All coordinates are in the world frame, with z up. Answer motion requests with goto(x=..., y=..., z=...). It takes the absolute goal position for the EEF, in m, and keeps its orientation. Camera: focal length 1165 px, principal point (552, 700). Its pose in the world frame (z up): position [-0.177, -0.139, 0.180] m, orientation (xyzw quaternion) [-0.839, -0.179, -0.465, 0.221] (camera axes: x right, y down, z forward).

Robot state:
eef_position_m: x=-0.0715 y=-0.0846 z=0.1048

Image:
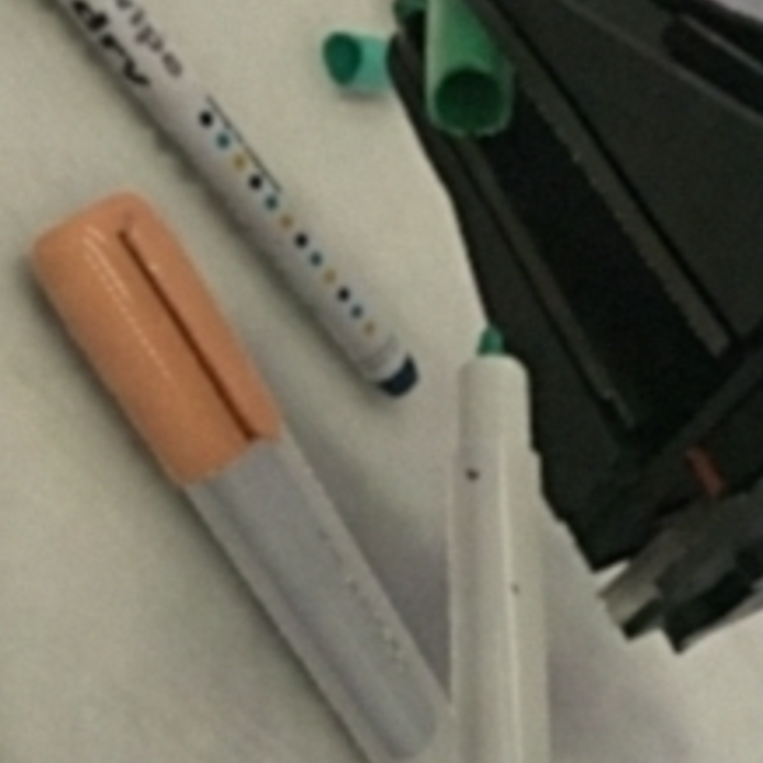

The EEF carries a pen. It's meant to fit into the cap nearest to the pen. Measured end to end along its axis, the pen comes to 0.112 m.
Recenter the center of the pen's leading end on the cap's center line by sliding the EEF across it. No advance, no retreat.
goto(x=-0.0787, y=-0.0857, z=0.1068)
